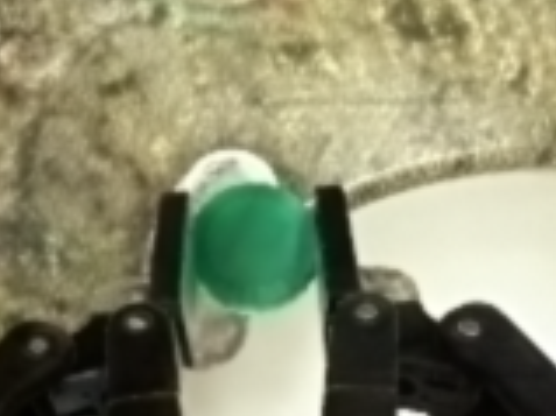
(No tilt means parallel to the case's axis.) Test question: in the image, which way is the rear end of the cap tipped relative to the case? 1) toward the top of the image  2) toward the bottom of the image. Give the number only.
1

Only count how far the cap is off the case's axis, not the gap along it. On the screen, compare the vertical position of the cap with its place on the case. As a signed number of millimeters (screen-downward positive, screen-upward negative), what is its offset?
+15.3 mm

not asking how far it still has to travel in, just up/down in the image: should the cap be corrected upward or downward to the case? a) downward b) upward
b

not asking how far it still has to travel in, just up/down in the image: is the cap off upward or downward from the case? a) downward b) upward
a

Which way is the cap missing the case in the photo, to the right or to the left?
It's missing it to the right.

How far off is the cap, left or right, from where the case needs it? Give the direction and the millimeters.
6.2 mm right

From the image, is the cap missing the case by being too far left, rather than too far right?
No
